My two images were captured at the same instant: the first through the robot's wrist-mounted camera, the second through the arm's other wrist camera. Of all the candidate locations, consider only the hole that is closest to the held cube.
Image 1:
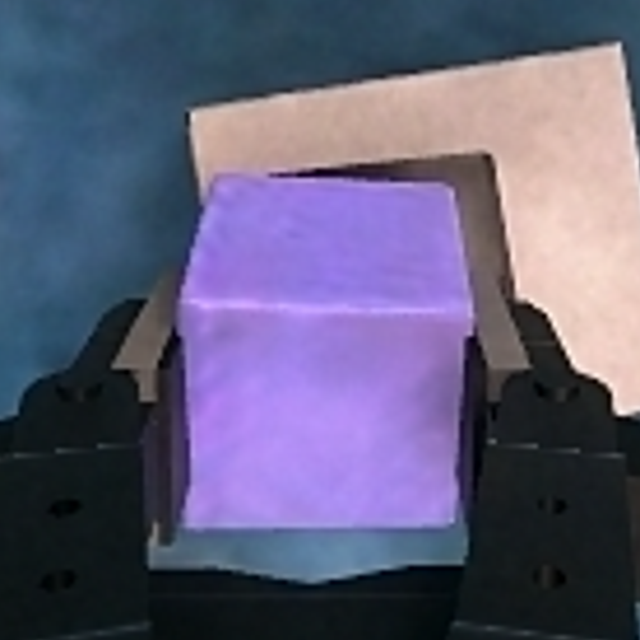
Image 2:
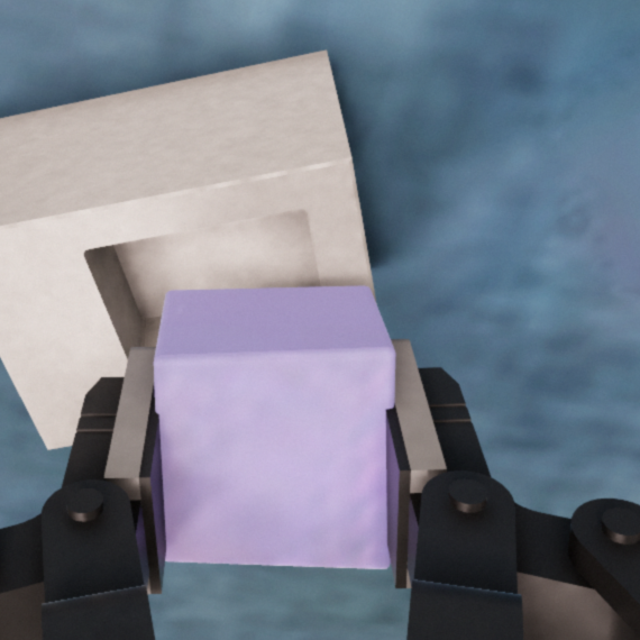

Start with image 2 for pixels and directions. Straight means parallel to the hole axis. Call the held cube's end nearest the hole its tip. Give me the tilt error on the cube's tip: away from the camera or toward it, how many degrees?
Away from the camera, 27°

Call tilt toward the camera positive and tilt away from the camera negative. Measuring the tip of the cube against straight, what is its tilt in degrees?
-27°

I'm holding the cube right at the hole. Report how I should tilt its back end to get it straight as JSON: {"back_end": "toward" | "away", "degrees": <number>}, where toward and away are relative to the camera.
{"back_end": "away", "degrees": 27}

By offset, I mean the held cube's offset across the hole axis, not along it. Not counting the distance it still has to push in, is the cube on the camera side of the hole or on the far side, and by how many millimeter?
On the far side, 2.7 mm.

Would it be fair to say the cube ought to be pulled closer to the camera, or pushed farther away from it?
pulled

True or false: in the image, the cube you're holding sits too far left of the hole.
False

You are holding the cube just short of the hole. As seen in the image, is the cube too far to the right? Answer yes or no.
Yes

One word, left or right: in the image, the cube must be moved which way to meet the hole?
left

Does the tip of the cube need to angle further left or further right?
Further left

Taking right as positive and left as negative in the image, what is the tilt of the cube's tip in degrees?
2°

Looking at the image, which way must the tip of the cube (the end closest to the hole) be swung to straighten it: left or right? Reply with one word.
left

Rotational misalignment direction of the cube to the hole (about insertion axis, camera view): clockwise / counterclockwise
clockwise
